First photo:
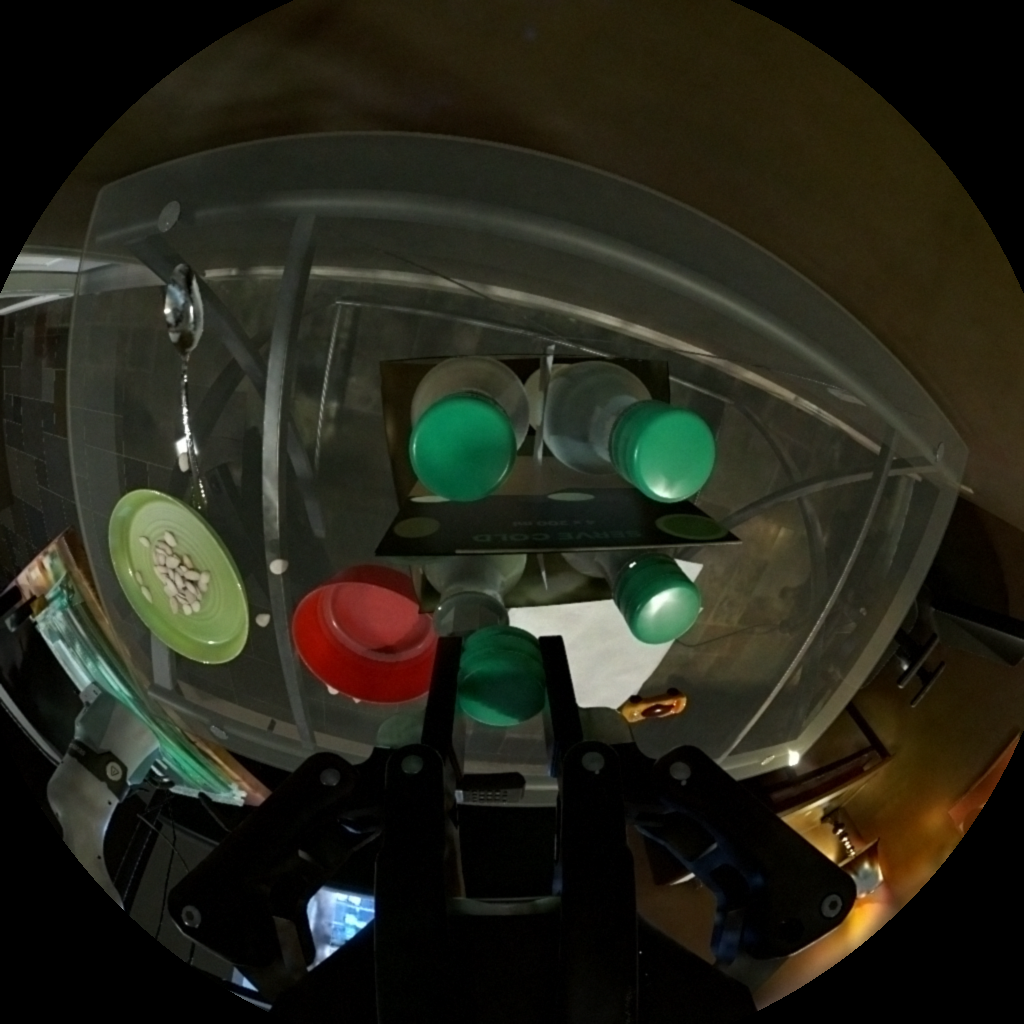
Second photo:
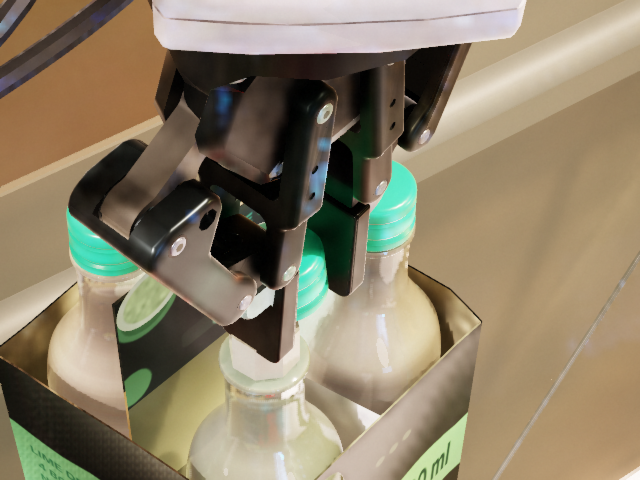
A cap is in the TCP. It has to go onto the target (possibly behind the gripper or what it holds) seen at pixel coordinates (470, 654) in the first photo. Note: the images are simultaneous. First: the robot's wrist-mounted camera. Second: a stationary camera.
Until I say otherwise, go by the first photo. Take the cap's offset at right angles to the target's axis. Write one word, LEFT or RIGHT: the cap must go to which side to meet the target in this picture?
LEFT
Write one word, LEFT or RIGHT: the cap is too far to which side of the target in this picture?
RIGHT
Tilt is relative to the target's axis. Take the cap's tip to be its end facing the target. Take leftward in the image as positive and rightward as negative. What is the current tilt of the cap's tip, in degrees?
-4°
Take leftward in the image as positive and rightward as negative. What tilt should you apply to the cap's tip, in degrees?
4°
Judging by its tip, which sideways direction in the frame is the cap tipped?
Right
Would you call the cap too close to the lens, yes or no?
Yes
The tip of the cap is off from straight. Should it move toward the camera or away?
toward
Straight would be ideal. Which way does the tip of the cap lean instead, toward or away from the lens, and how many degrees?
Away from the lens, 4°
